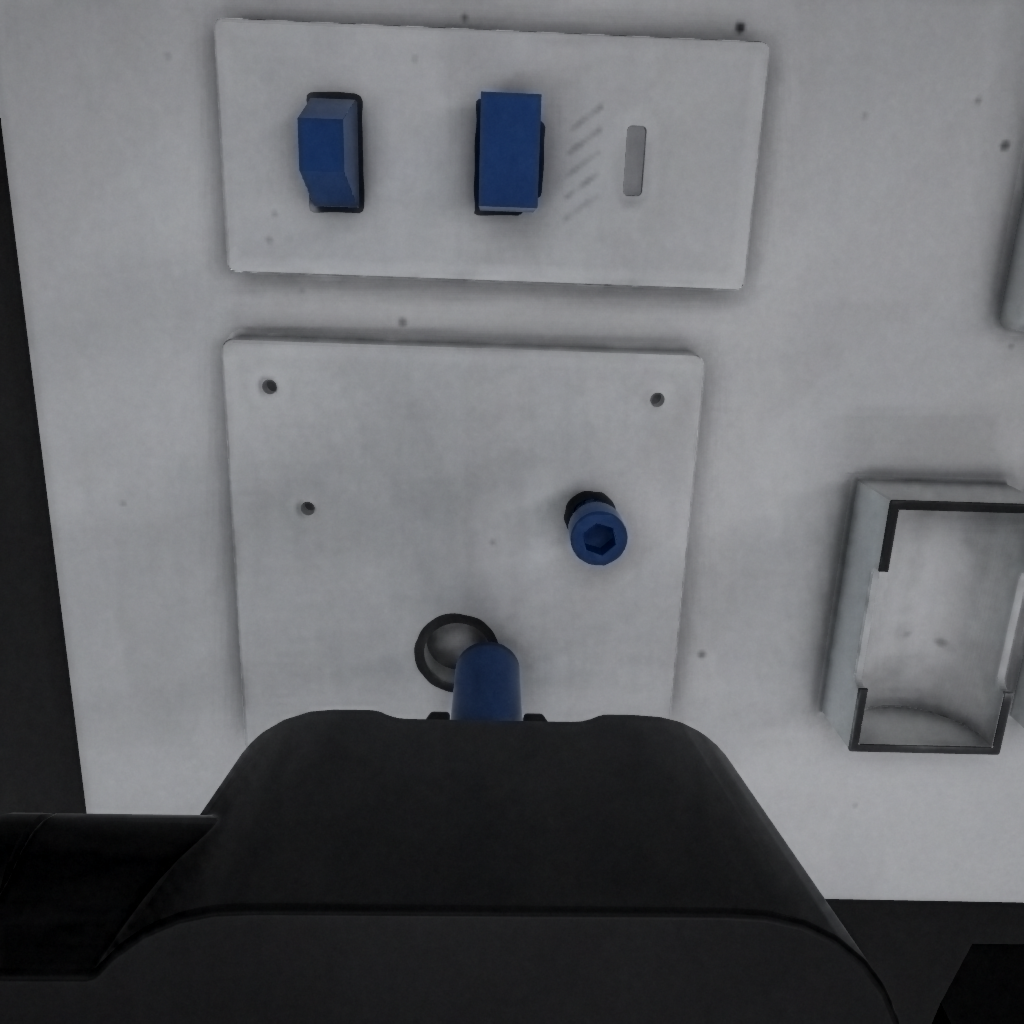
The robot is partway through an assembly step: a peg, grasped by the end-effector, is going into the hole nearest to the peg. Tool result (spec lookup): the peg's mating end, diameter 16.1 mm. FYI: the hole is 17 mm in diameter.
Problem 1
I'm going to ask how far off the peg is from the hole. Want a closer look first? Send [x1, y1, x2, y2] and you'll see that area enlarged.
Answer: [370, 600, 600, 830]
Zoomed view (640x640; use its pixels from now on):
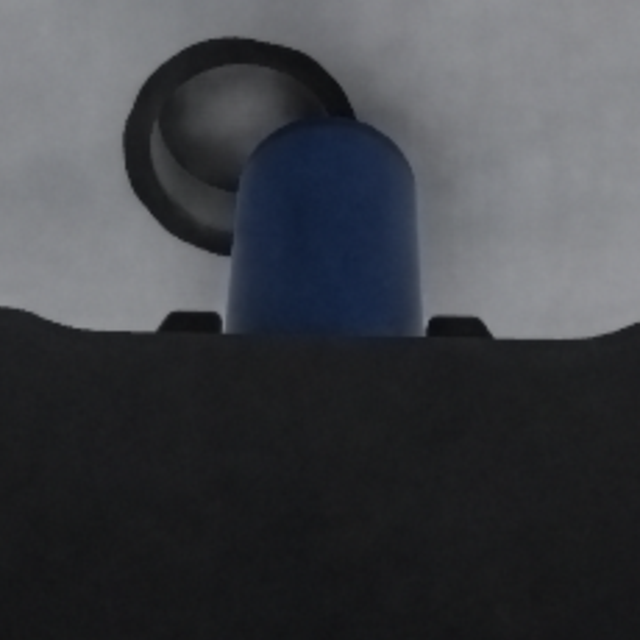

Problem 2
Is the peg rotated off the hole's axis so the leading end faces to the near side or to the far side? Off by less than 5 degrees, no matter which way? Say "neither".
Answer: neither

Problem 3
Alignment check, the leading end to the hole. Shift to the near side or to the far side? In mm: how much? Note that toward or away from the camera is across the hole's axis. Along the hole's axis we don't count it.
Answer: 1.3 mm to the near side

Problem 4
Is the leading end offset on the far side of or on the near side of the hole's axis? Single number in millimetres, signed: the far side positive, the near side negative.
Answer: +1.3
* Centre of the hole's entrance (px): (243, 149)
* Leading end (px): (327, 194)
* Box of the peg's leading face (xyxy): [238, 113, 416, 272]
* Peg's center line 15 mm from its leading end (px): (325, 279)
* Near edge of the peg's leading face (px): (332, 113)
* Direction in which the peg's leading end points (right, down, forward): [-0.02, -0.30, 0.95]
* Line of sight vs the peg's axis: 27.9 degrees
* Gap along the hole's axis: 5.3 mm
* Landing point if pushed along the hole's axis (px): (328, 167)
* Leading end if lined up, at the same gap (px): (241, 176)
